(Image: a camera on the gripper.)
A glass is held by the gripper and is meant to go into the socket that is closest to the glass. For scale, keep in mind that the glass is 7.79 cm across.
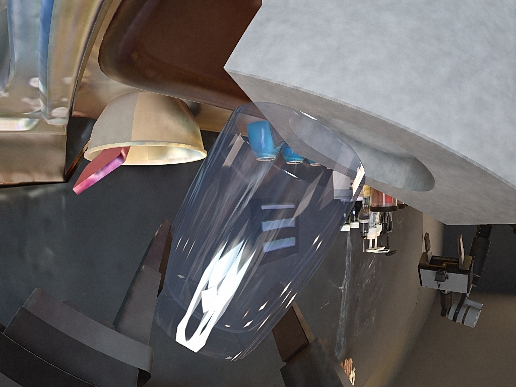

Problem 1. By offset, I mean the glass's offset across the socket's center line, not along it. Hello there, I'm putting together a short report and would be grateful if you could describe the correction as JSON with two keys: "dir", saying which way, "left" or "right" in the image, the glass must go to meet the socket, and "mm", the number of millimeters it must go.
{"dir": "right", "mm": 32}

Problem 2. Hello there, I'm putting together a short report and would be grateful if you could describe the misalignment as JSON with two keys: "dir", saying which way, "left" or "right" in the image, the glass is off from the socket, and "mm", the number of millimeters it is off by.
{"dir": "left", "mm": 32}

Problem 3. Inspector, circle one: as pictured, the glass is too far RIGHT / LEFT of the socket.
Left

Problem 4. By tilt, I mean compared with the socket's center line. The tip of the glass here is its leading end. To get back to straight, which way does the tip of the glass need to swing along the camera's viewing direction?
Toward the camera

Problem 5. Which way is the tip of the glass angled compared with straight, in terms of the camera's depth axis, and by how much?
Away from the camera, 14°
